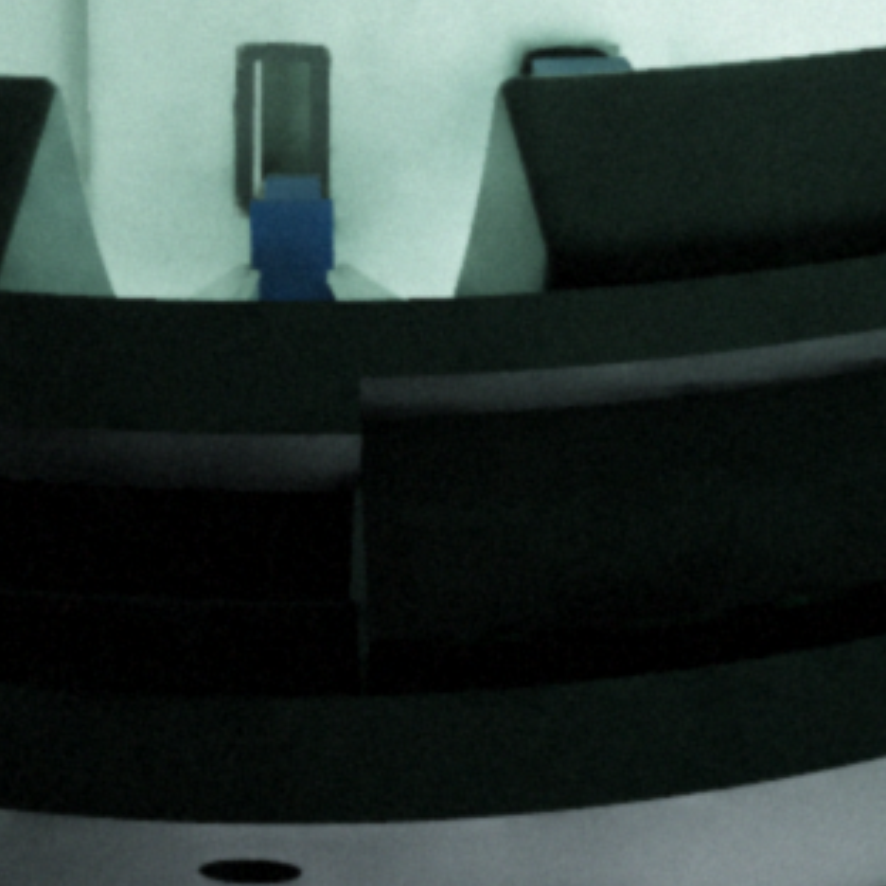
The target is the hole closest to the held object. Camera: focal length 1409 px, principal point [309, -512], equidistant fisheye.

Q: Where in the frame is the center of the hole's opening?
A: [281, 133]
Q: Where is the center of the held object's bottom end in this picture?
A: [293, 237]
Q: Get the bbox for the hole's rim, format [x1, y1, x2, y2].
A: [252, 60, 311, 204]
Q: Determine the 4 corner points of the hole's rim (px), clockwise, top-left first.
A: [253, 60], [311, 62], [309, 204], [252, 201]
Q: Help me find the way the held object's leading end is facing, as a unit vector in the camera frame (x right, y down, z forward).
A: [-0.01, 0.04, 1.00]
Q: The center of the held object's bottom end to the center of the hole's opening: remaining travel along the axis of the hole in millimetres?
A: 8 mm
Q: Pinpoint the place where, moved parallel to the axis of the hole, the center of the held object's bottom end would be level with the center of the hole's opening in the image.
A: [299, 216]
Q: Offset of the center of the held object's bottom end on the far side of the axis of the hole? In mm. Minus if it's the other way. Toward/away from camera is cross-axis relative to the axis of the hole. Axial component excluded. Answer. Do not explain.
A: 10
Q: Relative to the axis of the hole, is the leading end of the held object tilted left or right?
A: left
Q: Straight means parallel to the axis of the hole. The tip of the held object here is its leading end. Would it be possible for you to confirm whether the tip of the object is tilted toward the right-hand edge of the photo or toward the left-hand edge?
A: It is tilted toward the left-hand edge.
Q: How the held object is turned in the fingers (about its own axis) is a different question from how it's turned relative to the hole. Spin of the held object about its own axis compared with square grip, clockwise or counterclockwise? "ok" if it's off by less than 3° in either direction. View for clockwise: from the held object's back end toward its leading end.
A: ok
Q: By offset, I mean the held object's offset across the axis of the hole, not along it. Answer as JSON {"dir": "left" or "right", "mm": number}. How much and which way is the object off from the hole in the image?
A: {"dir": "right", "mm": 5}
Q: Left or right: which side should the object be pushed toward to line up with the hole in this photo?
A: left
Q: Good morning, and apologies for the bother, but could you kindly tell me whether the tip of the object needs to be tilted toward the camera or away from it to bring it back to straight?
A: Away
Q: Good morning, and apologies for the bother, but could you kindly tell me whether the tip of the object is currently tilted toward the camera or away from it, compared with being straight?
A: Toward
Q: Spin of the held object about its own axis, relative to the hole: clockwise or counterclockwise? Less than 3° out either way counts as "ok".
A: ok
